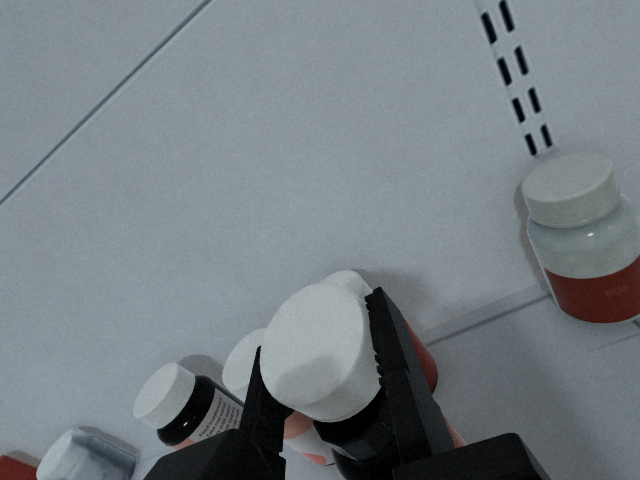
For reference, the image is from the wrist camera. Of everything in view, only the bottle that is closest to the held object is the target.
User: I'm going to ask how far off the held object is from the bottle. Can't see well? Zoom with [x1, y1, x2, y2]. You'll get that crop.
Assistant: [310, 210, 580, 480]
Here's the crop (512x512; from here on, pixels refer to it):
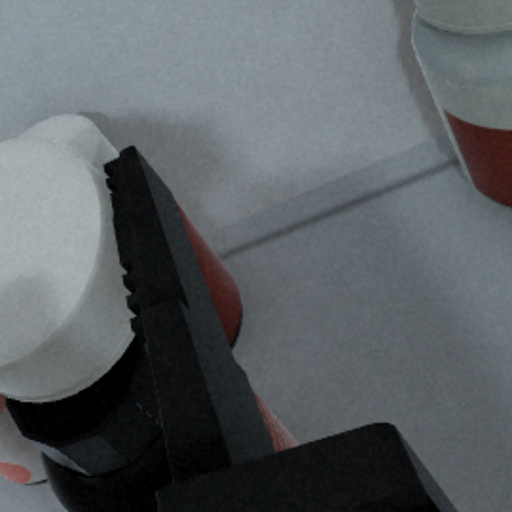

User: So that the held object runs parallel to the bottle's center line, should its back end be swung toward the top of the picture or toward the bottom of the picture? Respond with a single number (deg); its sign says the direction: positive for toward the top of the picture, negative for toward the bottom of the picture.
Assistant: 8

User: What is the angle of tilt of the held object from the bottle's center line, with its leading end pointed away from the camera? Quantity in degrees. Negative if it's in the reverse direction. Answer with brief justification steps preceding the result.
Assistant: If it were straight, the held object would be seen about 48° from end-on
It's seen about 38° from end-on
Its back end leans 48 - 38 = 10° nearer to the camera, so its leading end points further from the camera
Answer: 10

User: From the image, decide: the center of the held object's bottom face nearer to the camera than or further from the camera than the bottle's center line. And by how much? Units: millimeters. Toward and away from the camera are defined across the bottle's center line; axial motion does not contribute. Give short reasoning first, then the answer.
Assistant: Leading end at [47, 275], bottle at [71, 358]
Gap along the axis ≈ 38.4 mm
Pushed straight on, it lands at [135, 363]
Its miss has a component of 54.0 px nearer to the camera
Scale that way ≈ 3.34 px/mm
Offset = 54.0 / 3.34 = 16.2 mm
Answer: 16.2 mm nearer

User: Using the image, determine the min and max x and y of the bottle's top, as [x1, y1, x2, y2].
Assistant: [5, 284, 144, 446]

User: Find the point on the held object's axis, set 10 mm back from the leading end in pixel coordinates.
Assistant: [21, 258]

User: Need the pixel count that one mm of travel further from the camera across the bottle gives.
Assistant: 3.1

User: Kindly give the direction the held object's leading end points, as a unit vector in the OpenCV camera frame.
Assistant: [0.56, 0.55, 0.62]

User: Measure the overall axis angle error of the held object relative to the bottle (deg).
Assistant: 13
